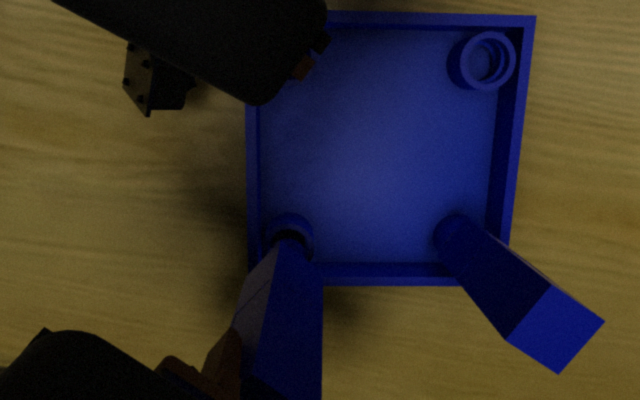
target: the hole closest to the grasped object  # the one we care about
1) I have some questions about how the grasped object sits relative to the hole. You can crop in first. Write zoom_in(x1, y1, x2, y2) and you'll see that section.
zoom_in(220, 200, 360, 340)
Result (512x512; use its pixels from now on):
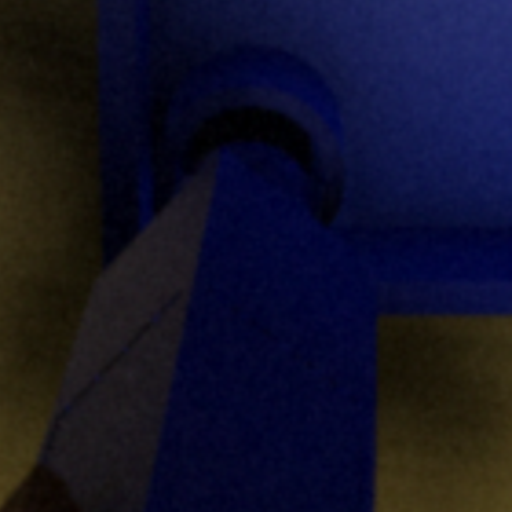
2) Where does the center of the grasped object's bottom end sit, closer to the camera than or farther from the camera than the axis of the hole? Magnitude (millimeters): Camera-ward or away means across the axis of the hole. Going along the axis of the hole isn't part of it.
0.2 mm closer
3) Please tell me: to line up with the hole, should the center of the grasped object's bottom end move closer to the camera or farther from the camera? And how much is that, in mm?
0.2 mm farther
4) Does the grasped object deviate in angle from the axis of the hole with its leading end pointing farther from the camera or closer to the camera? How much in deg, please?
7.2° closer
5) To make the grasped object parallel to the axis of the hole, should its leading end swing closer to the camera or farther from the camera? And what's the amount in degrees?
7.2° farther
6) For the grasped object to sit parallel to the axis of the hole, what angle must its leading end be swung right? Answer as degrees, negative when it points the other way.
-2.3
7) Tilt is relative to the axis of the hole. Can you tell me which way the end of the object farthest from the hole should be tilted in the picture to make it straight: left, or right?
Right
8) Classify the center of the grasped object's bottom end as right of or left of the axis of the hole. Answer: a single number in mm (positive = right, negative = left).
0.1
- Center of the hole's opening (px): (249, 177)
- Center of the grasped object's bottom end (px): (249, 197)
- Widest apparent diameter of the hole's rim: 149 px
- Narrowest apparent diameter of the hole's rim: 139 px
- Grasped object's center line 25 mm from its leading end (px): (235, 276)
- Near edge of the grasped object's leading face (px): (253, 139)
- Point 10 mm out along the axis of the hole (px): (248, 198)
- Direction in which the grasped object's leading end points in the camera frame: [0.01, -0.35, 0.94]
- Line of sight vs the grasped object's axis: 27.6°
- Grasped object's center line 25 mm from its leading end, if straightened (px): (244, 257)
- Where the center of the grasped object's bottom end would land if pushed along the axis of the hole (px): (250, 176)
